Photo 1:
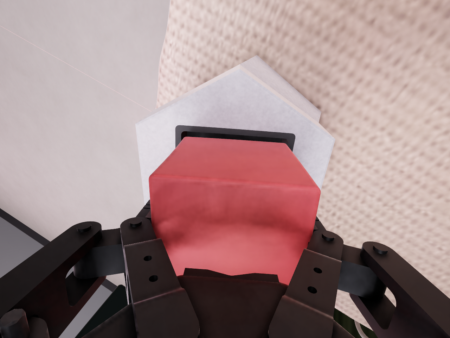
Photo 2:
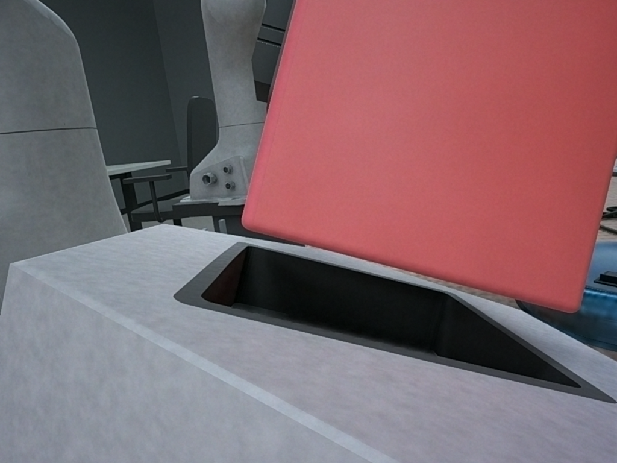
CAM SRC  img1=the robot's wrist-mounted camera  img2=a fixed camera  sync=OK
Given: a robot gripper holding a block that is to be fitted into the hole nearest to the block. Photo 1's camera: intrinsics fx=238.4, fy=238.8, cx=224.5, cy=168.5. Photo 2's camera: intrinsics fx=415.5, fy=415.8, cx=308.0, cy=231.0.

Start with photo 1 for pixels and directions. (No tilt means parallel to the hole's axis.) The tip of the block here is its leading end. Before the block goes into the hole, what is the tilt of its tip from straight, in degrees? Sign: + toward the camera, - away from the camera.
-6.2°
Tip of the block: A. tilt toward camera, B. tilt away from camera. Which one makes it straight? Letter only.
A
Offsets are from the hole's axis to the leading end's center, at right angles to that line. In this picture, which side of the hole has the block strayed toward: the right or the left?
It has strayed toward the right.
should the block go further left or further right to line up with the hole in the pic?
further left
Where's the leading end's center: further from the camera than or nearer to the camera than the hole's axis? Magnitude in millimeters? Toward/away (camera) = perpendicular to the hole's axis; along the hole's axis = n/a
nearer, 2 mm
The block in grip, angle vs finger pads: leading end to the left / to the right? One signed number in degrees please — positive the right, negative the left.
0.2
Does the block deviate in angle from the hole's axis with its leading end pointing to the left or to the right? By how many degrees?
left, 0.8 degrees
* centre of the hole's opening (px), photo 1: (230, 181)
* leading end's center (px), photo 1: (230, 186)
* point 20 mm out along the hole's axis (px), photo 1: (229, 196)
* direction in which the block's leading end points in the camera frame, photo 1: [0.04, -0.36, 0.93]
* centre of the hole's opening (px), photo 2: (364, 295)
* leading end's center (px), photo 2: (374, 261)
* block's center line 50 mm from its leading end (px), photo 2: (418, 89)
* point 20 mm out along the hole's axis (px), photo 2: (383, 225)
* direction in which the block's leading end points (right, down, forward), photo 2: [-0.25, 0.97, -0.02]
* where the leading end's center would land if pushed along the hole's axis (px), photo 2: (365, 293)
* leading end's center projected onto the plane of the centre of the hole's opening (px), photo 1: (231, 179)
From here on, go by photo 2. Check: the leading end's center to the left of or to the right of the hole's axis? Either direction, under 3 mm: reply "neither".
neither
